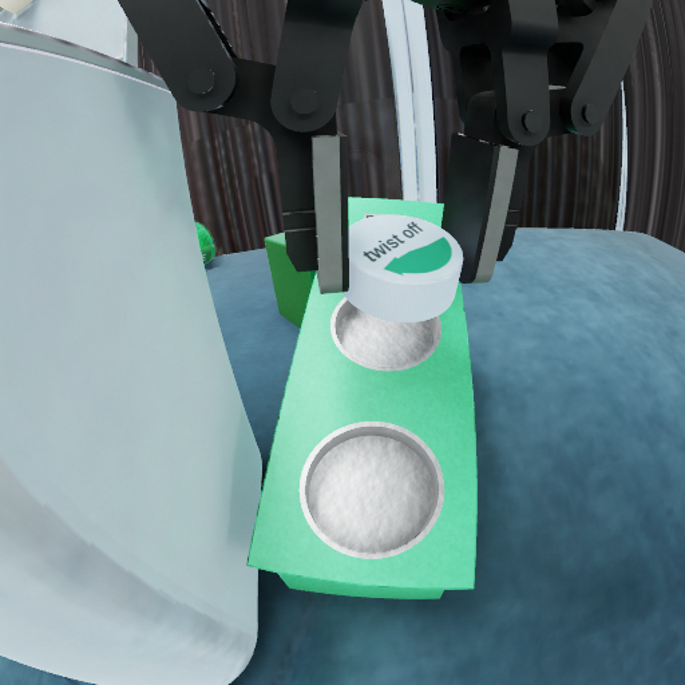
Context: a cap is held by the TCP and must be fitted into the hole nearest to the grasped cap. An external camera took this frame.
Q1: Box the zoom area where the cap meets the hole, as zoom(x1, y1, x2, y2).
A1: zoom(320, 200, 550, 430)
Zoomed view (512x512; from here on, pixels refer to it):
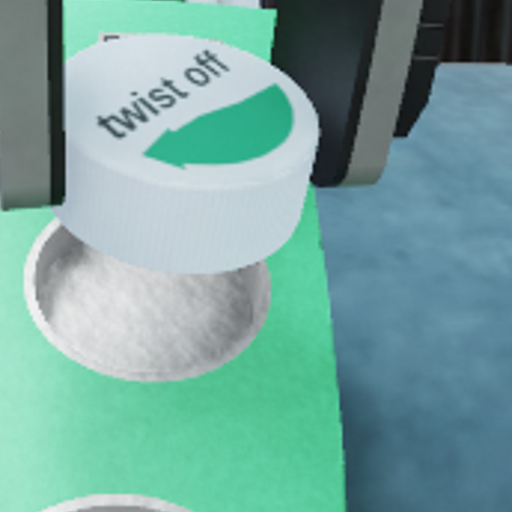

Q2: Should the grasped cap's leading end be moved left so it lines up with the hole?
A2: yes

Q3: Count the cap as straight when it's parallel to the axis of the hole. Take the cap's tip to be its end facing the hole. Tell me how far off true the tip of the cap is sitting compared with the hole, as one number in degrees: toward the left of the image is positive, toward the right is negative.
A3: 3°

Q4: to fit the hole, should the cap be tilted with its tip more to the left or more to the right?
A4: right

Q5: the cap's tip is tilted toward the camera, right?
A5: yes

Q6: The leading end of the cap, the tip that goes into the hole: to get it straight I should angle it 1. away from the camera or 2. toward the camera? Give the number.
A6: 1

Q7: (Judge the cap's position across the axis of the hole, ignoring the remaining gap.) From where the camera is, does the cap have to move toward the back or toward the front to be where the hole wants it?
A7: back

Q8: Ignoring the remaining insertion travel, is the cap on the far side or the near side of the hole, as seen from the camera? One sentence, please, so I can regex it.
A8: It is on the near side.
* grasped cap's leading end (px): [172, 179]
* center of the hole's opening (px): [148, 275]
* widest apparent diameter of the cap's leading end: 263 px
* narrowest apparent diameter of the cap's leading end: 164 px
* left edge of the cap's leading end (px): [42, 163]
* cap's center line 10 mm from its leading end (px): [183, 114]
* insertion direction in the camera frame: [0.04, 0.60, 0.80]
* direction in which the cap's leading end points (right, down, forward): [-0.02, 0.65, 0.76]
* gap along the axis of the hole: 22.6 mm
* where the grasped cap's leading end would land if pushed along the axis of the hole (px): [160, 292]
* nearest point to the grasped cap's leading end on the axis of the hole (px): [157, 162]
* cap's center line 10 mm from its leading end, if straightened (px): [178, 117]
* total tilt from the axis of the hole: 5°
